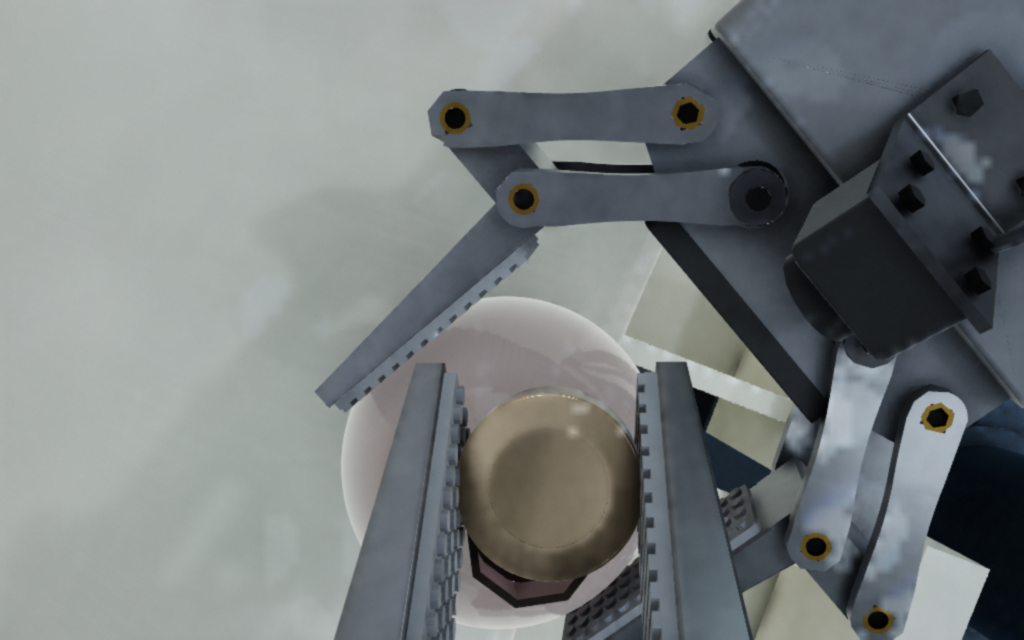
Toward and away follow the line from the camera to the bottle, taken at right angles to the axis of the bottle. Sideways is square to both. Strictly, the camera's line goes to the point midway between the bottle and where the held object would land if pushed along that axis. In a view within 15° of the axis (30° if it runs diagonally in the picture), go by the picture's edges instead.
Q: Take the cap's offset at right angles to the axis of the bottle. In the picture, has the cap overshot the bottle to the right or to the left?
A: It has overshot to the right.
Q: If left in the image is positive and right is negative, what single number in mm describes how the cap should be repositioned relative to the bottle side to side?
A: +7.7 mm
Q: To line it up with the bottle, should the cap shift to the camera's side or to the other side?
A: the other side
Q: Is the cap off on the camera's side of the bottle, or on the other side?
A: the camera's side
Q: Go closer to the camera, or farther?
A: Farther.
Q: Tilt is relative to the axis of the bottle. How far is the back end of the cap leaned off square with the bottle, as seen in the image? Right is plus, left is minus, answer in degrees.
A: -7.6°
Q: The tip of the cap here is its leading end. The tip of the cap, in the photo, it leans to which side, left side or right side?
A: right
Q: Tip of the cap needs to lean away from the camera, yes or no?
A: No
